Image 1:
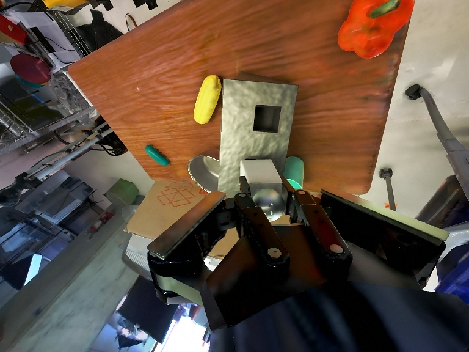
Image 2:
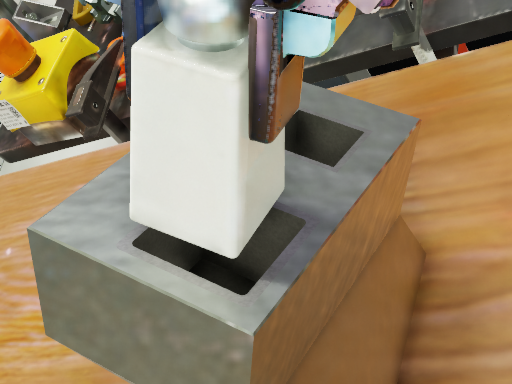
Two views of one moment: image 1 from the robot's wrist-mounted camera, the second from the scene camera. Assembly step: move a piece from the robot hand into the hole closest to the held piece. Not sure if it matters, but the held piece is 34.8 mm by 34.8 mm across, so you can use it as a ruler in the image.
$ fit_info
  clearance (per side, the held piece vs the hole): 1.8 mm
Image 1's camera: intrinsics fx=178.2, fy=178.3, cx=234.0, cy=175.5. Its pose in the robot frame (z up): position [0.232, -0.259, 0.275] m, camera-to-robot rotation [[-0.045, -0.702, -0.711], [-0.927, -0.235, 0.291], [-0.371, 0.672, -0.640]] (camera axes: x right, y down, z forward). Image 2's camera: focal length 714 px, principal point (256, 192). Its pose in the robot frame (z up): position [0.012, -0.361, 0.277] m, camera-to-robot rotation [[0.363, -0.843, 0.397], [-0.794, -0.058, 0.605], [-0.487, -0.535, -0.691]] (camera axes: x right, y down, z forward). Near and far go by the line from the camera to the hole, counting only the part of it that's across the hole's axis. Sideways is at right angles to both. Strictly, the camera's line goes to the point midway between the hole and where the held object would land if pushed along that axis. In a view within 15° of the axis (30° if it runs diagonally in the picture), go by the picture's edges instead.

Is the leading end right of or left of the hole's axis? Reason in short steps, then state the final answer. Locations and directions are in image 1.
Leading end at (255, 173), hole at (259, 175)
Gap along the axis ≈ 5.7 mm
Pushed straight in, it lands at (254, 172)
Its miss has a component of 3.5 px left
Scale that way ≈ 0.85 px/mm
Offset = 3.5 / 0.85 = 4.1 mm
=> Left
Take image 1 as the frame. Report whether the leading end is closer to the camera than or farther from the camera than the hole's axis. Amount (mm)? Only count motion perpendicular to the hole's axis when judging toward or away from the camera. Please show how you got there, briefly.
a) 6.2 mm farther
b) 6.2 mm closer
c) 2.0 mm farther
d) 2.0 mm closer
Image 1: leading end at (255, 173), hole at (259, 175)
Image 2: leading end at (209, 203), hole at (221, 232)
Let g be the gap along the axis, d the offset away from image 1's camera, and s the offset to the right in image 1
s ≈ -4.1 mm
In image 1 it looks -3.9 mm out along the axis: 0.35 g + 0.94 d + 0.03 s = -3.9
In image 2 it looks 8.4 mm out along the axis: 0.76 g - 0.65 d - 0.01 s = 8.4
Solving: g = 5.7 mm, d = -6.2 mm
=> b
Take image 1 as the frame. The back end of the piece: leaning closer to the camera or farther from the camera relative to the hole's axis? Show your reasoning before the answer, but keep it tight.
Leading end at (255, 173)
50 mm back along its center line: (263, 194)
If it were straight, that would be at (262, 191)
The difference has a component of 4.0 px farther from the camera
At about 1.03 px/mm, that's 4.0 / 1.03 = 3.9 mm
Its back end leans asin(3.9 / 50) = 4° that way, so its leading end points closer to the camera
=> Farther
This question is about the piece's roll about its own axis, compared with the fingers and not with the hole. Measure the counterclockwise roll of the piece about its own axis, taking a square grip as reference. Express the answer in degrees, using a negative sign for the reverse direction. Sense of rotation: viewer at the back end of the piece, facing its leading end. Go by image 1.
-1
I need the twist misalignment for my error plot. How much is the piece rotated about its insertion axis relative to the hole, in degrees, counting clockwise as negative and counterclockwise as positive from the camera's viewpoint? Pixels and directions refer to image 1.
5°
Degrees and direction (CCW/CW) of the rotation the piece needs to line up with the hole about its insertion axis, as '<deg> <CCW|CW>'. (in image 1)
5 CW
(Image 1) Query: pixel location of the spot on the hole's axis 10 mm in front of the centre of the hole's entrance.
(261, 178)
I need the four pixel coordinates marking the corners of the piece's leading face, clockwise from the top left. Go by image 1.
(240, 159), (271, 158), (269, 187), (240, 187)
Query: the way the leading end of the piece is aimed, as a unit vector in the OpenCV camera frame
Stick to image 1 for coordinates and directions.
[-0.04, -0.38, 0.92]
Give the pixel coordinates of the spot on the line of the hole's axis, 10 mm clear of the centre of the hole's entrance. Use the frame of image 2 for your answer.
(222, 205)
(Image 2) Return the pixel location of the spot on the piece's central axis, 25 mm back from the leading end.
(209, 137)
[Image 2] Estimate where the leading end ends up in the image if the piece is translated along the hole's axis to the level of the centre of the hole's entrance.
(209, 218)
